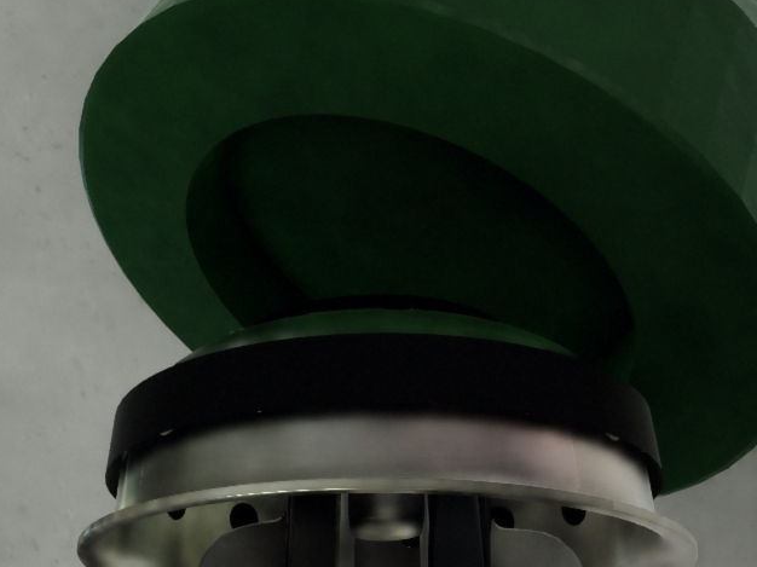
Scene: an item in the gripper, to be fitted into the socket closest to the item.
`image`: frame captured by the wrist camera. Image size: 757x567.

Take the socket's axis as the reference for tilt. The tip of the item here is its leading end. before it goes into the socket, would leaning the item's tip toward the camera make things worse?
yes
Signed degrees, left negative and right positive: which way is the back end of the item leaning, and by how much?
+24°
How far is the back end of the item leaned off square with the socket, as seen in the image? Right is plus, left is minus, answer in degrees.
24°
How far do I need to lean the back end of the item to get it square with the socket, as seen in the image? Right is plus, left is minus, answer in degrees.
-24°
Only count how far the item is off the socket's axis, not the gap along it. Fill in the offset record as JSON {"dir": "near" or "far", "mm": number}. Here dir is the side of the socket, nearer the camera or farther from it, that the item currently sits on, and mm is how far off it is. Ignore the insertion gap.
{"dir": "near", "mm": 6.0}
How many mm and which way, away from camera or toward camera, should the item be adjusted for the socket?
6.0 mm away from the camera.
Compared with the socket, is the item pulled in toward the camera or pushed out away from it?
Pulled in
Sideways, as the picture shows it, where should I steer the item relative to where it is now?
Further left
